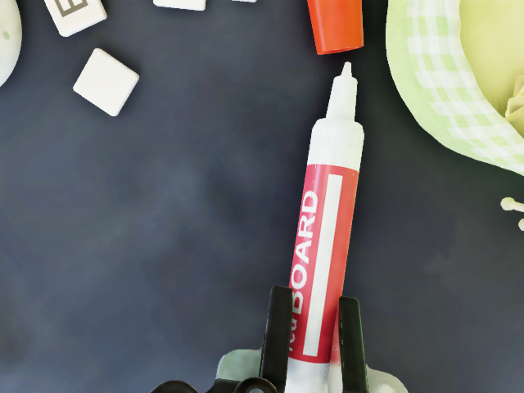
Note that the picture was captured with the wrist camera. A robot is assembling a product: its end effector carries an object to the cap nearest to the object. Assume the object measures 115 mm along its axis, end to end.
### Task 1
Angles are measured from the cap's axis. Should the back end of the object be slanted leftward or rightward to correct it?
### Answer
It should be slanted rightward.
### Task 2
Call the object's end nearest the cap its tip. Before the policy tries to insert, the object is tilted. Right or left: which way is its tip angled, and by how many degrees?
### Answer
Right, 14 degrees
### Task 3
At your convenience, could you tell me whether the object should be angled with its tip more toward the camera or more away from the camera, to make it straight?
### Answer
Toward
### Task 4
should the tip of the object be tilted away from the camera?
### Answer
no
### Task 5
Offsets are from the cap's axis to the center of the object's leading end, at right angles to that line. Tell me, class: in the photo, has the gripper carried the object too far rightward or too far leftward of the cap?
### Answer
It has carried it too far rightward.
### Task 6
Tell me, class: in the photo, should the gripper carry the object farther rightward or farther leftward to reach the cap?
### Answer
It should carry it farther leftward.
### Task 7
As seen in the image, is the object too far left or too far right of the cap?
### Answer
Too far right
